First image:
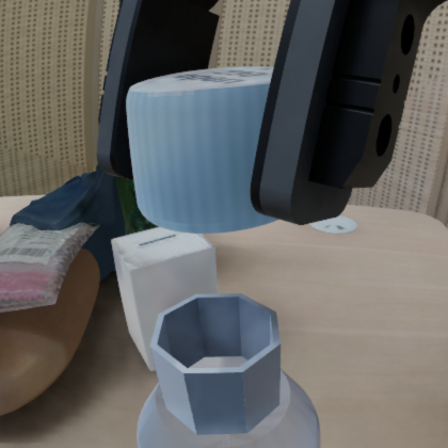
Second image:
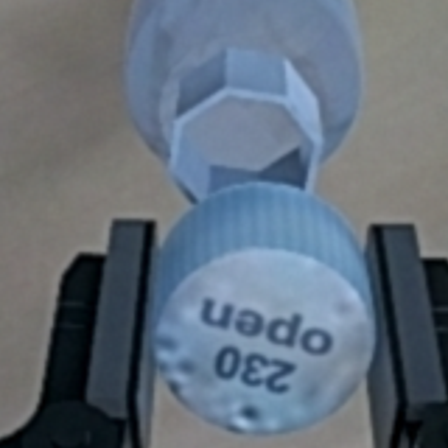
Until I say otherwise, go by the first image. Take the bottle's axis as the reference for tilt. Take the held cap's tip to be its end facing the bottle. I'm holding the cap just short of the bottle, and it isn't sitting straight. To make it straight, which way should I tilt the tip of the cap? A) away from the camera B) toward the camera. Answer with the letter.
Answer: B
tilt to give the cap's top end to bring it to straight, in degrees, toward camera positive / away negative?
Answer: -5°
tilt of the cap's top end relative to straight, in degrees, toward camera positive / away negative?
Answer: +5°
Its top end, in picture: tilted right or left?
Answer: left
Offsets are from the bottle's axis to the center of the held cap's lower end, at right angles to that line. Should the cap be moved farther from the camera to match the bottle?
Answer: No
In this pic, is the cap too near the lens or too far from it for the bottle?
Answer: Too far
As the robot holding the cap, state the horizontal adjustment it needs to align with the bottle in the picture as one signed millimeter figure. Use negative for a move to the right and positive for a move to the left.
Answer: +3 mm
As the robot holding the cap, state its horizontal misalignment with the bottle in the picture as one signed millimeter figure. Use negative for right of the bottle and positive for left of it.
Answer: -3 mm
